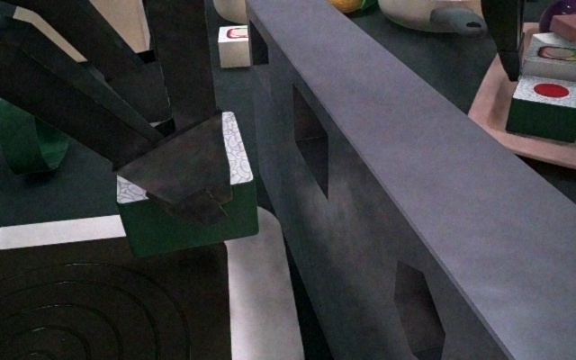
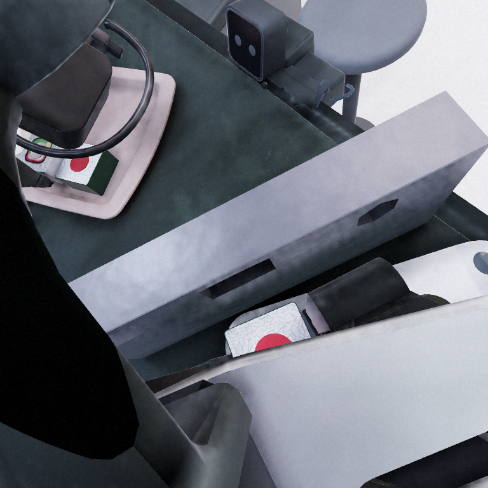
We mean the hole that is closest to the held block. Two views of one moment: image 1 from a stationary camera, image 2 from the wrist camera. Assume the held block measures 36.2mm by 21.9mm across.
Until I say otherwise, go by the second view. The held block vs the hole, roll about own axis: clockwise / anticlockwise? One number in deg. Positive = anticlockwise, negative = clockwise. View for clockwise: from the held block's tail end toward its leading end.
-7
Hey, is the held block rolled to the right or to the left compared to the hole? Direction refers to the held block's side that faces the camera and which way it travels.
Right
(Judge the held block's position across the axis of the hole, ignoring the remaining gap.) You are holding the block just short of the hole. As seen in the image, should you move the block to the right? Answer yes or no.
No
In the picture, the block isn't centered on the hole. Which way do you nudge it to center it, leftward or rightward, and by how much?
Leftward, 2.3 mm
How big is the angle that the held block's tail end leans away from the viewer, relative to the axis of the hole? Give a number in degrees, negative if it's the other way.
1
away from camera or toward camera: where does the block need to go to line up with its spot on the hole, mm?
toward camera, 6.4 mm
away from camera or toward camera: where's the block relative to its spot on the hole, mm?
away from camera, 6.4 mm
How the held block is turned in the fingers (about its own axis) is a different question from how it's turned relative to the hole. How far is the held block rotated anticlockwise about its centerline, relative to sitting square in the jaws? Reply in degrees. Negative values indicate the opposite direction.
-9
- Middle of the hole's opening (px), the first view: (309, 138)
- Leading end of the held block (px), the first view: (246, 170)
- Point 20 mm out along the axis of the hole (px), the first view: (245, 148)
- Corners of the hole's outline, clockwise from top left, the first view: (292, 80), (328, 133), (328, 202), (294, 142)
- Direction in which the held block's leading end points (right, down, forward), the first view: [0.97, -0.17, 0.17]
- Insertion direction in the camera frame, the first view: [0.97, -0.17, 0.19]
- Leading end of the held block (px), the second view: (260, 318)
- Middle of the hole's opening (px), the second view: (239, 280)
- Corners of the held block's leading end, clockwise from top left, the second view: (222, 331), (294, 300), (293, 307), (230, 334)
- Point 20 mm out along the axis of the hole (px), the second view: (255, 317)
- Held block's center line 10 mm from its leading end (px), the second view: (268, 338)
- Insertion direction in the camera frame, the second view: [-0.39, -0.85, 0.36]
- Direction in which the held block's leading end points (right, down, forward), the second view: [-0.37, -0.86, 0.36]
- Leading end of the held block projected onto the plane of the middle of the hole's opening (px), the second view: (244, 281)
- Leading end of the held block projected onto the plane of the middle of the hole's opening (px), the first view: (310, 159)
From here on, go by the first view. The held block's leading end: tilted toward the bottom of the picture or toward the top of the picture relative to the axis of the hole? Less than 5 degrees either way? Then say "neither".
neither
